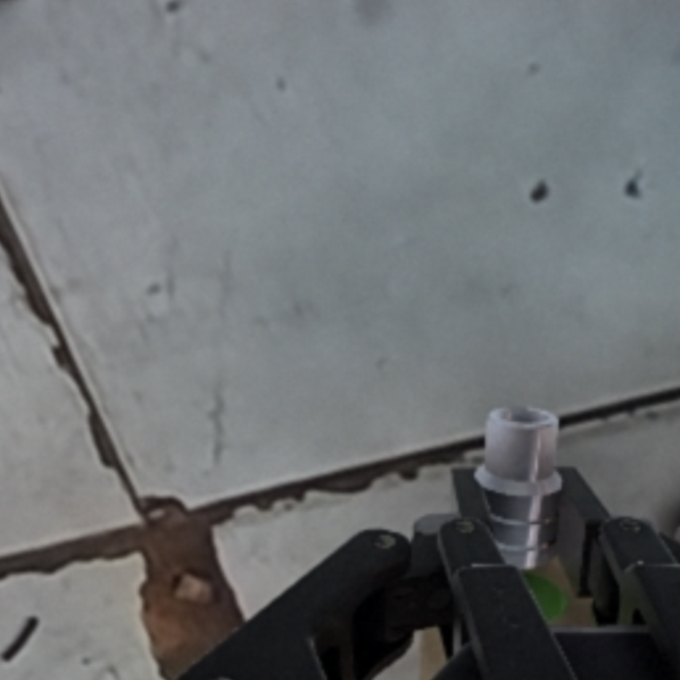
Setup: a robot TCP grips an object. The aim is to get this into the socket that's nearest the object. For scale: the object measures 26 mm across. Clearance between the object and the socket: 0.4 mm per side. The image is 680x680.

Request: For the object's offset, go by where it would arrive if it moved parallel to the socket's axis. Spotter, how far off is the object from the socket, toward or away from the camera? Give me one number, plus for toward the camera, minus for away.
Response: +4 mm
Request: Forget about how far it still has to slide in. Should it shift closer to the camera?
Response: No
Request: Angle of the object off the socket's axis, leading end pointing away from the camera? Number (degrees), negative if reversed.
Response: 0
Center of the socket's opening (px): [522, 595]
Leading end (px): [513, 547]
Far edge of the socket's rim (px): [523, 573]
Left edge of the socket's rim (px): [480, 589]
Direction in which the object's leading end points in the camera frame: [0.00, 0.95, 0.31]
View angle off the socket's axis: 56°
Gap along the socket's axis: 19 mm
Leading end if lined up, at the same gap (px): [526, 542]
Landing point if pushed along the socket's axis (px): [508, 601]
